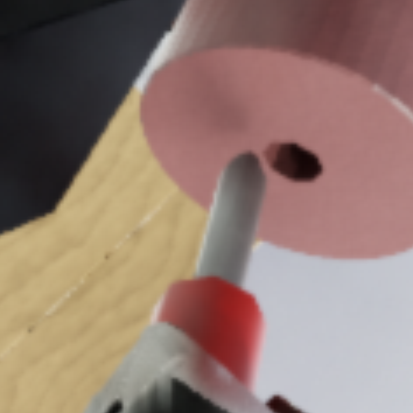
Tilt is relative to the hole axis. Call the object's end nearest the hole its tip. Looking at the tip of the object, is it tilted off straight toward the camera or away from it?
Away

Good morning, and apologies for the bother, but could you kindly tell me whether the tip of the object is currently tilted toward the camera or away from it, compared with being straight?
Away

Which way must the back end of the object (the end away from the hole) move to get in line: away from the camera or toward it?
Away from the camera

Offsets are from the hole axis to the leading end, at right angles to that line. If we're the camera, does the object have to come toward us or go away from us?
away from us

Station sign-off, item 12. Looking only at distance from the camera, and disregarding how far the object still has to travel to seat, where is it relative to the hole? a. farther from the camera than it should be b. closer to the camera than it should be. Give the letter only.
b

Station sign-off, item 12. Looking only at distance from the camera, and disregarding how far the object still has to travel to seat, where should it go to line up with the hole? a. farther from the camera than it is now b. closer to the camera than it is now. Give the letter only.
a

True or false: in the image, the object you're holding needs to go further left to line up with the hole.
False

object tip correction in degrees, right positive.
6

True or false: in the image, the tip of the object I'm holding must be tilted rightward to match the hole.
True

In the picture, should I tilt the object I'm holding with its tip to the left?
No
